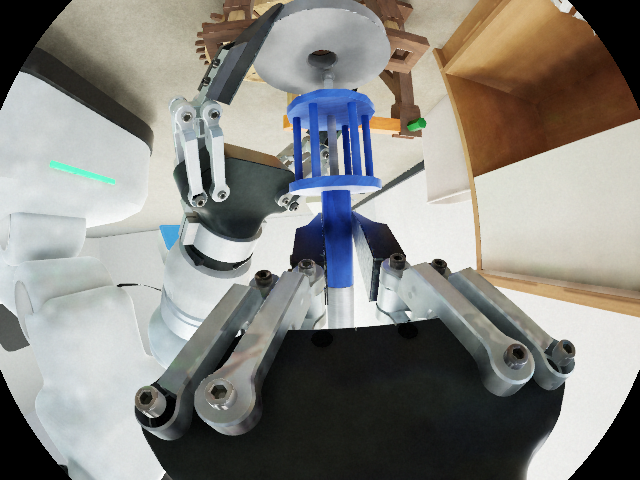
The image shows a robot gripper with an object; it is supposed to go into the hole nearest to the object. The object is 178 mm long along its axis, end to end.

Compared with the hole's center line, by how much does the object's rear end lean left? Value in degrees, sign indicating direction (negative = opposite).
2
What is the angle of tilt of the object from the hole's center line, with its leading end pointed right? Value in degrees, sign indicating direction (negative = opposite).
2
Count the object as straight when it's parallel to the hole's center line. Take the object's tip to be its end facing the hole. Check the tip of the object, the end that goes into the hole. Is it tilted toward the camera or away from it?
Toward the camera
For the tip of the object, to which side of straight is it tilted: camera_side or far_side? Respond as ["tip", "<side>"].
["tip", "camera_side"]
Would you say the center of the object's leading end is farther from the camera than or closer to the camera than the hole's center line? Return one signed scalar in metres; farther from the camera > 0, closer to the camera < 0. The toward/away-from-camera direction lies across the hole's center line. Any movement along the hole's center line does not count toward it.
0.0094
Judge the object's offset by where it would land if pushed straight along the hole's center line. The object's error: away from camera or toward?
Away from the camera.
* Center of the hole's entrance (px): [322, 60]
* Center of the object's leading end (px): [327, 71]
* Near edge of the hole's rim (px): [320, 50]
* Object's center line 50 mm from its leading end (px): [332, 145]
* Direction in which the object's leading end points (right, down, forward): [-0.05, -0.99, -0.11]
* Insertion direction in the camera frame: [-0.08, -1.00, 0.00]
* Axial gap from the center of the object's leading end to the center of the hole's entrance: 0.0021 m
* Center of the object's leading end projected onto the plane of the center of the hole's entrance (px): [327, 69]
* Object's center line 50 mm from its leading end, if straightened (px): [335, 142]
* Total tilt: 6°
